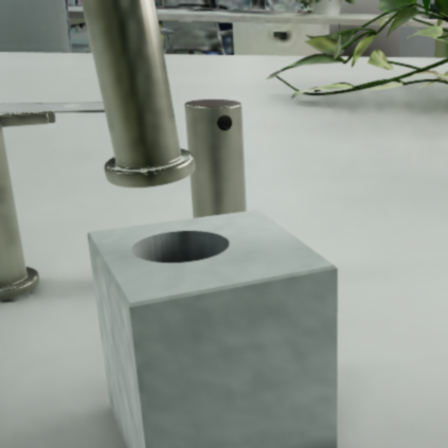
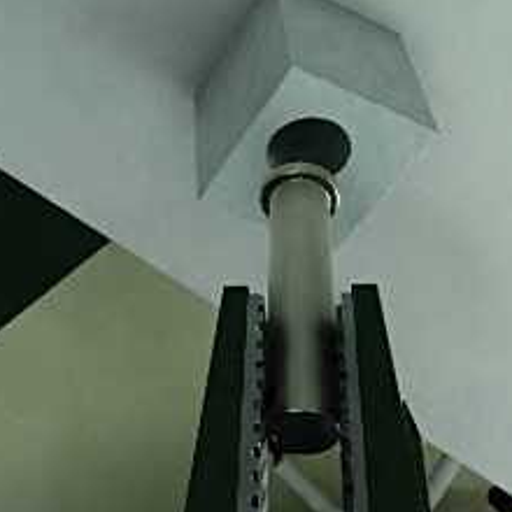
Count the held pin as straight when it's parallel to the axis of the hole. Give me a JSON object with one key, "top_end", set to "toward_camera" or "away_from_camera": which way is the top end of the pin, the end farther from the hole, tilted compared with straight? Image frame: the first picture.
{"top_end": "toward_camera"}

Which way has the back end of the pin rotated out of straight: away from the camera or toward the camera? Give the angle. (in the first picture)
Toward the camera, 4°

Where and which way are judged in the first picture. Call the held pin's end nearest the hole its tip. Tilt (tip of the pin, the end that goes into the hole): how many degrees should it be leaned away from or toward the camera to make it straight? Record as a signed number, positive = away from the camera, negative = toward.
-4°

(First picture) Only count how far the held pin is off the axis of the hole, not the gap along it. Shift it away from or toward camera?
Away

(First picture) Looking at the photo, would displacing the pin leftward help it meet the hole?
No

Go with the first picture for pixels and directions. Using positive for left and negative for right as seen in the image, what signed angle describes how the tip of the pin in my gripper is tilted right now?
-5°

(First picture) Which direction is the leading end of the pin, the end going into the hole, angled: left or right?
right
